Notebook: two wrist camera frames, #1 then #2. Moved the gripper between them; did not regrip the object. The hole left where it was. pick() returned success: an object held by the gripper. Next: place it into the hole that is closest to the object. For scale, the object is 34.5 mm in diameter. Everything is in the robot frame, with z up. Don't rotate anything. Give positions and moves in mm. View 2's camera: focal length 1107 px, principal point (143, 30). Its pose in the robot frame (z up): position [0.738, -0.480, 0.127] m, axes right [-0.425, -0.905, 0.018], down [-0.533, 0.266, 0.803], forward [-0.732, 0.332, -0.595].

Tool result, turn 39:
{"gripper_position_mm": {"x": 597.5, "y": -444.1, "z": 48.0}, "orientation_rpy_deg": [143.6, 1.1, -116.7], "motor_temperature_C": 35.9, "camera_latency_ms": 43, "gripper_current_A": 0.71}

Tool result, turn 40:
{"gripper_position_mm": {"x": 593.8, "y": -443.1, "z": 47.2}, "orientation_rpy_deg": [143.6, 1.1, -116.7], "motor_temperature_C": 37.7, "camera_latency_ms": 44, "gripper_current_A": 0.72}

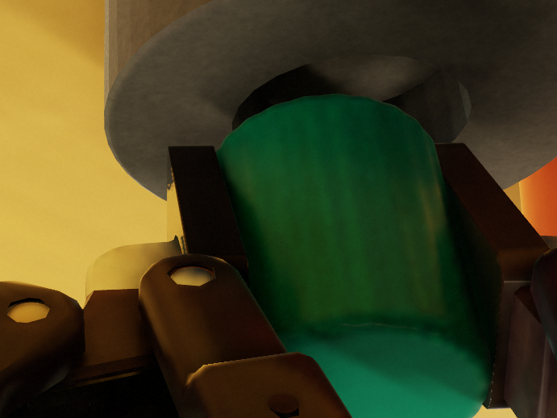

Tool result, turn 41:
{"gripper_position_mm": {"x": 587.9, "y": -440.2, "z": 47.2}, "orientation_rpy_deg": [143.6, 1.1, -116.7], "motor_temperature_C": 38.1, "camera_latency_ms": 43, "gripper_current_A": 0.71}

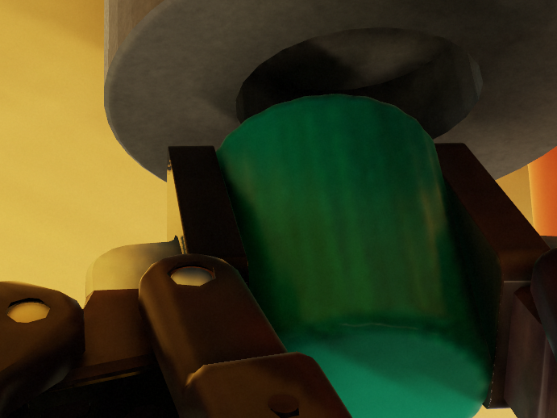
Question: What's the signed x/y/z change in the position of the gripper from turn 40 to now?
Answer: {"x": -5.9, "y": 2.9, "z": 0.0}
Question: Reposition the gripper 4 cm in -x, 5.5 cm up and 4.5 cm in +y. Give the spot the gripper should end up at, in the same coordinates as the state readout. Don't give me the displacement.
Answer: {"x": 547.9, "y": -395.2, "z": 102.2}
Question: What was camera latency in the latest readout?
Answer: 43 ms
